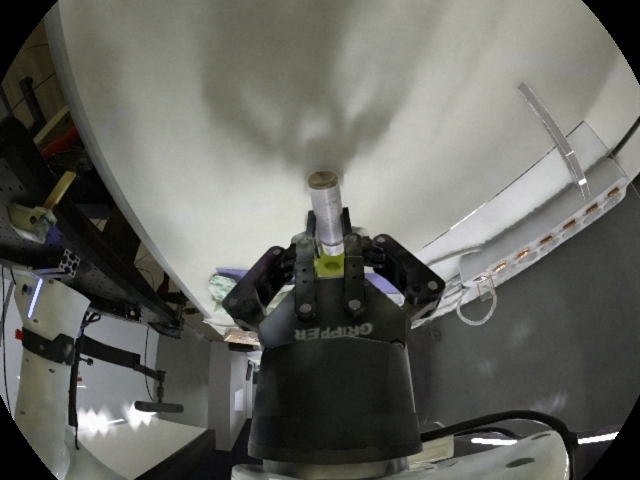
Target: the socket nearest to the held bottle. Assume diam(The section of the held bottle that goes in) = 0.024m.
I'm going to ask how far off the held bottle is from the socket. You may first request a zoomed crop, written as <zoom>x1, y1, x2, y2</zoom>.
<zoom>260, 150, 390, 280</zoom>
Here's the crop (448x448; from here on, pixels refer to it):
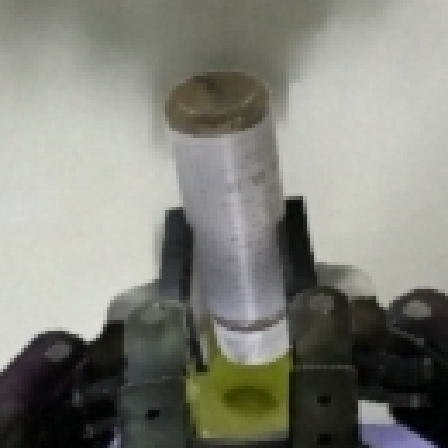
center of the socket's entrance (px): (251, 376)
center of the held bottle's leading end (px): (255, 338)
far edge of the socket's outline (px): (254, 340)
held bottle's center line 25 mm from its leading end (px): (245, 270)
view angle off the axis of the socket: 27 degrees
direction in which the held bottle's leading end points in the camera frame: [0.15, 0.71, 0.69]
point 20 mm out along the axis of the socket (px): (254, 343)
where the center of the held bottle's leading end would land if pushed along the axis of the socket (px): (252, 375)
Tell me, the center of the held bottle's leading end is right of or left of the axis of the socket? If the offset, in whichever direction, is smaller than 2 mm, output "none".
none
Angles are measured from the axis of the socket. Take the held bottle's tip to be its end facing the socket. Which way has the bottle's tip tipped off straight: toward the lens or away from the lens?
Toward the lens, by 13°.
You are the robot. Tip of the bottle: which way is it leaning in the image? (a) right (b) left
a
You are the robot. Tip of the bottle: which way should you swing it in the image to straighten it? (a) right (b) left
b
